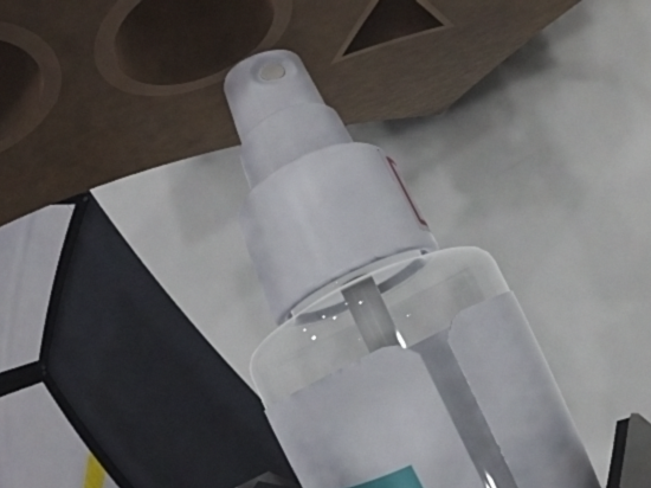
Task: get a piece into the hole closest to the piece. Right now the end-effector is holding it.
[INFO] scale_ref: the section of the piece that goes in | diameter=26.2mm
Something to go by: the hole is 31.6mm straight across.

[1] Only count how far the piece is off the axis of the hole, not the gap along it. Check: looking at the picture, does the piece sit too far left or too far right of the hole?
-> Too far right

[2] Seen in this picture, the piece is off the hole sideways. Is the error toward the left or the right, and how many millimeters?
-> Toward the right, 9.8 mm

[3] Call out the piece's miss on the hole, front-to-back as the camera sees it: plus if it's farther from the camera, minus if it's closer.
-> +1.7 mm

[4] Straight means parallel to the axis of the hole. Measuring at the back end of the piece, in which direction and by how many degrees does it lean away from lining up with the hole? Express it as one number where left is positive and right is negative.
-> -3°

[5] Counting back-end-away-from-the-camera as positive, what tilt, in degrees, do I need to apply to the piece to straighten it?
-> 8 degrees
